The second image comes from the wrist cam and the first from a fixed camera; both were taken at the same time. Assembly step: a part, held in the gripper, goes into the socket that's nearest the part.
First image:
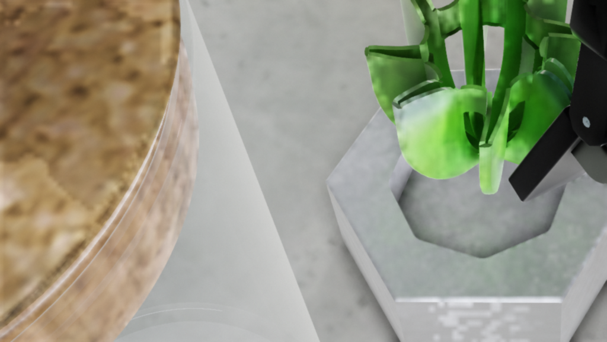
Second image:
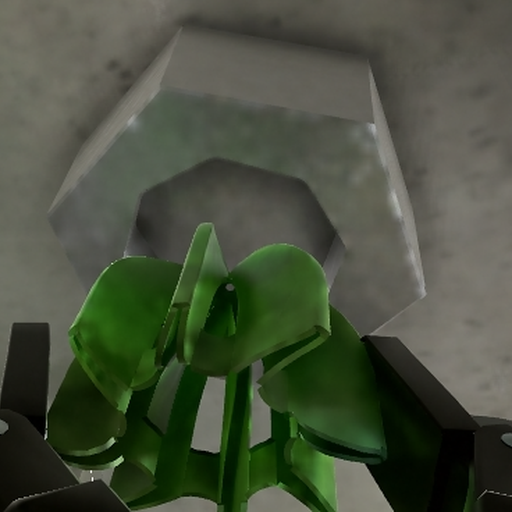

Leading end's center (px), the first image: (485, 147)
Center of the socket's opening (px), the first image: (478, 178)
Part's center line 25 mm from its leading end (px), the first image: (484, 94)
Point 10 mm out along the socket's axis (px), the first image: (476, 160)
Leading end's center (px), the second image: (229, 287)
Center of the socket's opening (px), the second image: (230, 255)
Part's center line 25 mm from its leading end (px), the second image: (217, 357)
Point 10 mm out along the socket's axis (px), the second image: (226, 280)
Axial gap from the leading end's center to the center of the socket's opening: 15.8 mm
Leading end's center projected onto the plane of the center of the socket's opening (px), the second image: (236, 248)
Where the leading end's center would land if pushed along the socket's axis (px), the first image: (487, 176)
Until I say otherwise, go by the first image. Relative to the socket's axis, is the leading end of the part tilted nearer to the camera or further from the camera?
Nearer
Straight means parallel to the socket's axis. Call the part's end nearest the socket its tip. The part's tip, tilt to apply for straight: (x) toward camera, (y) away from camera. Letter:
y
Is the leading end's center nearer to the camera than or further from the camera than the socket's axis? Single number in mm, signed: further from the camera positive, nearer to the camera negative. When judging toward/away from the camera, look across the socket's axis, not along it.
0.3
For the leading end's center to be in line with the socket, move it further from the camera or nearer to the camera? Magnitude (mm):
0.3 mm nearer
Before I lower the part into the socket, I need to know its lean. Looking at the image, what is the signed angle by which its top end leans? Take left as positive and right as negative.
-2°
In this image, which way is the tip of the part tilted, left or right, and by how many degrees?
Left, 2 degrees
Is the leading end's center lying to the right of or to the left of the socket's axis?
Right
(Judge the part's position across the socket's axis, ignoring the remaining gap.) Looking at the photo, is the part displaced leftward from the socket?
No
